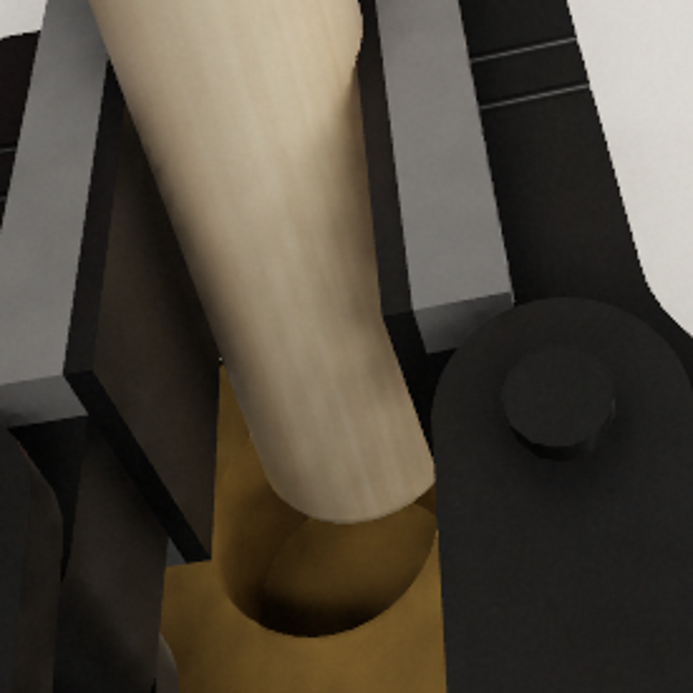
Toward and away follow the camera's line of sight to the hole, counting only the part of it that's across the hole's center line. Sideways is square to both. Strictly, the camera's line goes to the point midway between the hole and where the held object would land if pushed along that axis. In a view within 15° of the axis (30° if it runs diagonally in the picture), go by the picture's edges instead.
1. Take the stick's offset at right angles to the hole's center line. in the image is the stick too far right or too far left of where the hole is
too far right
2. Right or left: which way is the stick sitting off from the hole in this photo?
right
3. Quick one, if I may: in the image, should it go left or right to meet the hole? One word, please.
left
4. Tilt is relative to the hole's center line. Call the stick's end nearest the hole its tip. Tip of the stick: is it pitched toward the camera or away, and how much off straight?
Toward, 12°
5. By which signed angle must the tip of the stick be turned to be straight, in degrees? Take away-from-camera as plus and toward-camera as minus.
+12°
